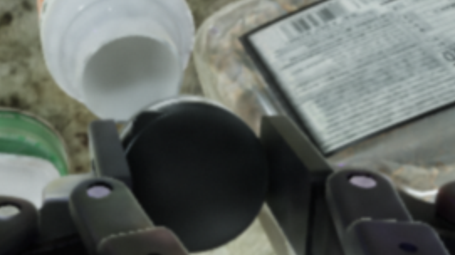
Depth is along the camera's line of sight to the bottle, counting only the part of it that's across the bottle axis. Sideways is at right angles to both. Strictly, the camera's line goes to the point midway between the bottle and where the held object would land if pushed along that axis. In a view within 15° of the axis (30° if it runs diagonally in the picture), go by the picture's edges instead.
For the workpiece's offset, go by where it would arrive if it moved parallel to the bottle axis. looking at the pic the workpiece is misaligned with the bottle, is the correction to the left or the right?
to the left
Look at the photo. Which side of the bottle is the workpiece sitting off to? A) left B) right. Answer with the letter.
B
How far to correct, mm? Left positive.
5.6 mm
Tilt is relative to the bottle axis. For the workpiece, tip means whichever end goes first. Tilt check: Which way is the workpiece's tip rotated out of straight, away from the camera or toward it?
The tip is rotated 24° away from the camera.
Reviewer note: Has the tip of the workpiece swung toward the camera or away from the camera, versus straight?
The tip has swung 24° away from the camera.
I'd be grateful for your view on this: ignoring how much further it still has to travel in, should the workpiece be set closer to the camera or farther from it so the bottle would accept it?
closer
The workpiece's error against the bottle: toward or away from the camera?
Away
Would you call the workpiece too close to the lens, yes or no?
No
